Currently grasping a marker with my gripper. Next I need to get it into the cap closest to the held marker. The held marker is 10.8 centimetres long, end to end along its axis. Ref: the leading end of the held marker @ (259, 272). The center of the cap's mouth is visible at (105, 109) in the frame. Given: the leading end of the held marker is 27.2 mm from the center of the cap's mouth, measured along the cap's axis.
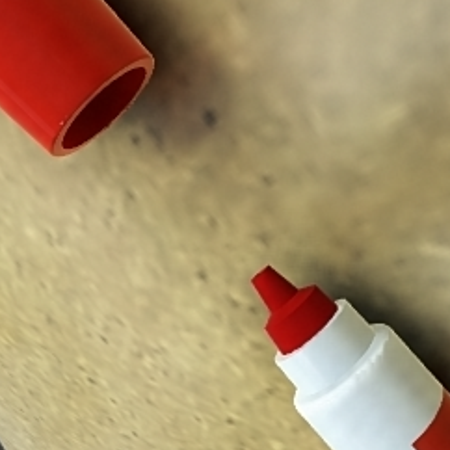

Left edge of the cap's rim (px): (64, 149)
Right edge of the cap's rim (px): (146, 69)
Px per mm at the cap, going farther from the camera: 2.2
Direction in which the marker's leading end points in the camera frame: [-0.66, -0.75, -0.05]
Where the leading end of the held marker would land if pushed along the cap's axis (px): (106, 116)
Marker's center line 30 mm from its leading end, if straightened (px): (407, 425)
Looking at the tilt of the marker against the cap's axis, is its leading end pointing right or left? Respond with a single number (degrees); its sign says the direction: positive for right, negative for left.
2.8
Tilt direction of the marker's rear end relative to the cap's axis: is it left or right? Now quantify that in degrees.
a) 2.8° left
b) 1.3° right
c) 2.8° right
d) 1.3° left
a
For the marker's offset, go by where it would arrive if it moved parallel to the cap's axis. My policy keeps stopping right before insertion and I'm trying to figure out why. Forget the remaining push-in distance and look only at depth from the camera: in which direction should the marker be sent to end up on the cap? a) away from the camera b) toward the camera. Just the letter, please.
b
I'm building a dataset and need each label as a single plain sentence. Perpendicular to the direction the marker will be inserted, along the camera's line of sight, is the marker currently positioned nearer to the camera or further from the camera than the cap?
It is positioned further from the camera.
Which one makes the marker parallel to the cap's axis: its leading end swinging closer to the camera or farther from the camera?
Closer
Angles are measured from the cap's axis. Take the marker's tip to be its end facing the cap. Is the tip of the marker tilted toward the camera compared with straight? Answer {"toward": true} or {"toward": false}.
{"toward": false}
